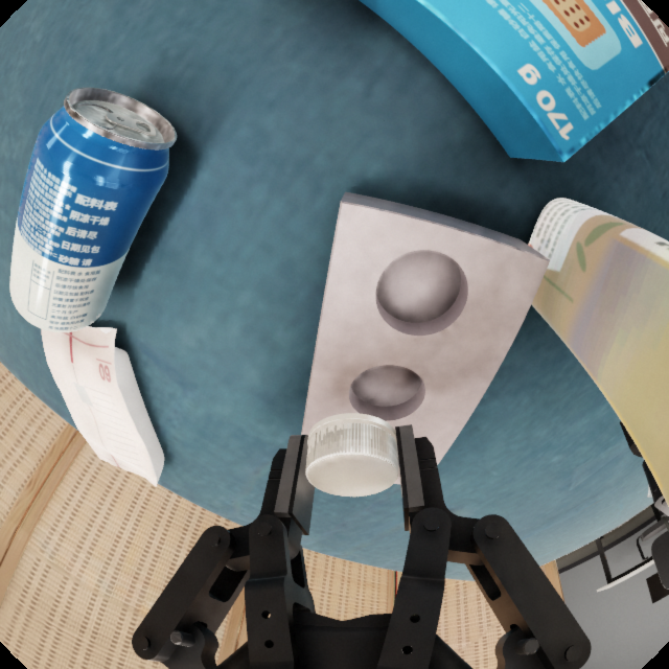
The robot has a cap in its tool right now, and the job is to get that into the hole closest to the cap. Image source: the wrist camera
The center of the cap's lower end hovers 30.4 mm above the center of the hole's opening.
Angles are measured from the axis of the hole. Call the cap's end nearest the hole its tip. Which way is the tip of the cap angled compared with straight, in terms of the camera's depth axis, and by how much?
Toward the camera, 3°

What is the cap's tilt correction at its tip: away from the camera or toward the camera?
The tip needs 3° away from the camera.

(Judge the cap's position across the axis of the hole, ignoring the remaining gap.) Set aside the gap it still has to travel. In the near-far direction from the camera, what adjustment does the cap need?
Move it farther from the camera.

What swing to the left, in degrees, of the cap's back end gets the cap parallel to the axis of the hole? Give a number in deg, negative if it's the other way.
2
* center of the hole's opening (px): (387, 395)
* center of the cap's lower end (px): (352, 441)
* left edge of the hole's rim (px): (348, 395)
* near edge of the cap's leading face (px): (350, 412)
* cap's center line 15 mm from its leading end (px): (352, 472)
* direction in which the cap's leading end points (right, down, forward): [0.06, -0.58, 0.81]
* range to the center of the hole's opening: 15.4 cm
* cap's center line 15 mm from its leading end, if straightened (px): (350, 471)
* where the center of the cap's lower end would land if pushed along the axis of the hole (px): (355, 391)
